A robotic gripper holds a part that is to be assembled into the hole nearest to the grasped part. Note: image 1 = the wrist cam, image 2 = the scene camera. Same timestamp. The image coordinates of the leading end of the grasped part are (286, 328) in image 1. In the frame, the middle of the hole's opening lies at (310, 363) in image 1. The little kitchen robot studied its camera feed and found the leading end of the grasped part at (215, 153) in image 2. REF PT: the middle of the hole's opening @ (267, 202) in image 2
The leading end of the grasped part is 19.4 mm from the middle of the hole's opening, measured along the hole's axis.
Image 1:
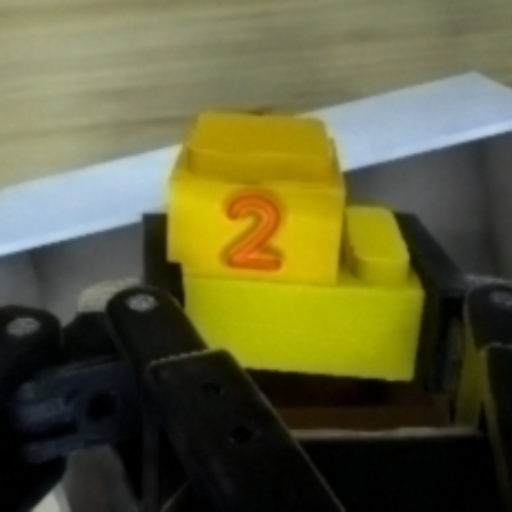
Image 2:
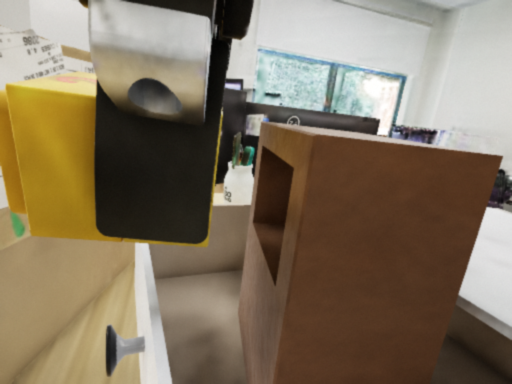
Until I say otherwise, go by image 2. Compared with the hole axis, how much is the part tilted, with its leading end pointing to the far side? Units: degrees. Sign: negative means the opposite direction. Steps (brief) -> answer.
If it were straight, the part would be seen about 89° from end-on
It's seen about 89° from end-on
Its back end leans 89 - 89 = 0°
Answer: 0
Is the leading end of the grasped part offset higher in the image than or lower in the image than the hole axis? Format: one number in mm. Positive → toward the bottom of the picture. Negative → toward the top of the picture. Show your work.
Leading end at (215, 153), hole at (267, 202)
Gap along the axis ≈ 19.4 mm
Pushed straight in, it lands at (281, 160)
Its miss has a component of 43.5 px toward the top of the picture
Scale that way ≈ 3.12 px/mm
Offset = 43.5 / 3.12 = 13.9 mm
Answer: -13.9
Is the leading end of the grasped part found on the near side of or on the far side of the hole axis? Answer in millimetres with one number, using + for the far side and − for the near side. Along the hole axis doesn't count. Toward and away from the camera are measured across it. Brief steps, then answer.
Image 2: leading end at (215, 153), hole at (267, 202)
Image 1: leading end at (286, 328), hole at (310, 363)
Let g be the gap along the axis, d the offset away from image 2's camera, and s the offset downward in image 2
s ≈ -13.9 mm
In image 2 it looks 16.0 mm out along the axis: 0.98 g + 0.2 d + 0.01 s = 16.0
In image 1 it looks -5.7 mm across the axis (right is positive): 0.89 d - 0.46 s = -5.7
Solving: g = 19.2 mm, d = -13.6 mm
Answer: -13.6
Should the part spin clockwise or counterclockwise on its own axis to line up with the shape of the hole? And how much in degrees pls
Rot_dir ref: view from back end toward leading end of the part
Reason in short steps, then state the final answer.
Across its leading end, its midline runs from (210, 202) to (221, 96)
Matched to the hole, that would run from (210, 206) to (221, 96)
So it's rolled about 10° clockwise
Answer: 10 degrees counterclockwise
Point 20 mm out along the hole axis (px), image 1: (317, 289)
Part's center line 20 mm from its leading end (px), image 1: (292, 242)
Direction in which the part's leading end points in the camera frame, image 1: [-0.03, 0.95, 0.31]
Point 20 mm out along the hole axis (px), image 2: (209, 198)
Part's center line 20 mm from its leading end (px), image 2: (142, 145)
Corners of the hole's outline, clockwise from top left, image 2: (262, 145), (294, 167), (275, 287), (252, 223)
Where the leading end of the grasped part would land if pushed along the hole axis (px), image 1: (280, 406)
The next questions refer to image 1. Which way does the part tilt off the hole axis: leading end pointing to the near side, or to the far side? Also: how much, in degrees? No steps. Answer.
1 degree to the far side
